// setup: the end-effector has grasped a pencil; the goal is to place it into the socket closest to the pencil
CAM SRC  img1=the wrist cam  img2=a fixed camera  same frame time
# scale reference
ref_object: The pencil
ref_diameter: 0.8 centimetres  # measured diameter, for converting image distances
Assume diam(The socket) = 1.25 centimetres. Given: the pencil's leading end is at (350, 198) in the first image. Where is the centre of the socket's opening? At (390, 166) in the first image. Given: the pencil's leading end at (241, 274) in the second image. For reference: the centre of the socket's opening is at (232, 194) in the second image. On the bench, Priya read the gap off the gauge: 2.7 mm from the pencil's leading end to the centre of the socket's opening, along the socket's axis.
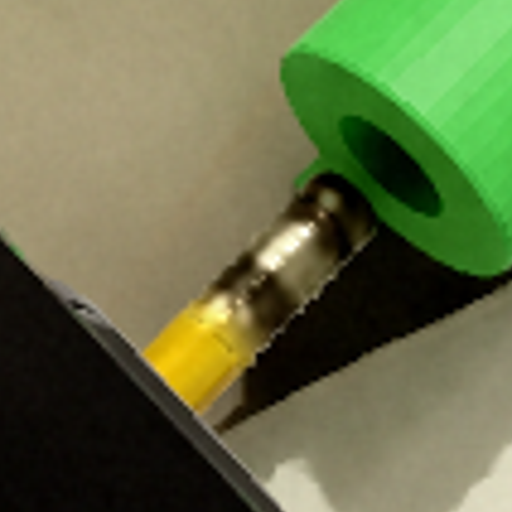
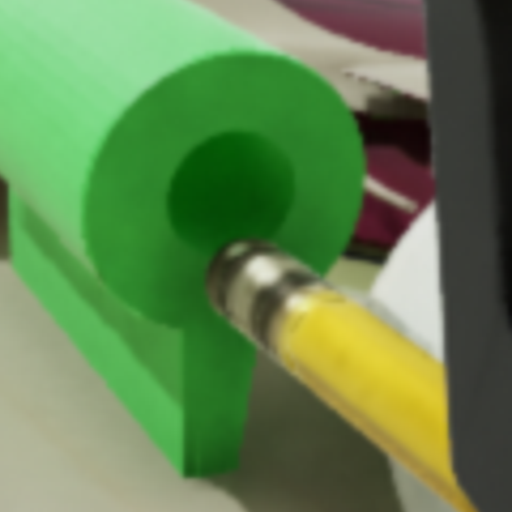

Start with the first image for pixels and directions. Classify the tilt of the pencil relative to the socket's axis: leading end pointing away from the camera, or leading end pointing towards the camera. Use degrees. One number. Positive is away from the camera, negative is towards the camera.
2

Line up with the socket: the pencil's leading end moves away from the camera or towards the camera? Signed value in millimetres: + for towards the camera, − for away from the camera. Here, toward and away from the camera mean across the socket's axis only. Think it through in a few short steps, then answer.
The first image: leading end at (350, 198), socket at (390, 166)
The second image: leading end at (241, 274), socket at (232, 194)
Let g be the gap along the axis, d the offset away from the first image's camera, and s the offset to the right in the first image
s ≈ -0.5 mm
In the first image it looks 4.7 mm out along the axis: 0.95 g + 0.31 d = 4.7
In the second image it looks 5.3 mm across the axis (down is positive): 0.7 d - 0.71 s = 5.3
Solving: g = 2.6 mm, d = 7.1 mm
So: 7.1
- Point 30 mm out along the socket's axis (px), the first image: (156, 402)
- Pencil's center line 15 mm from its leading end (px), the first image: (241, 311)
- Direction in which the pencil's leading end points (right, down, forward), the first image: [0.67, -0.65, 0.35]
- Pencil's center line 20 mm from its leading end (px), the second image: (334, 345)
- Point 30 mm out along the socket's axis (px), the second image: (373, 303)
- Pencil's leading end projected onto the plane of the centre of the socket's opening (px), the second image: (230, 264)
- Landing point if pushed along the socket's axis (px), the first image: (369, 178)
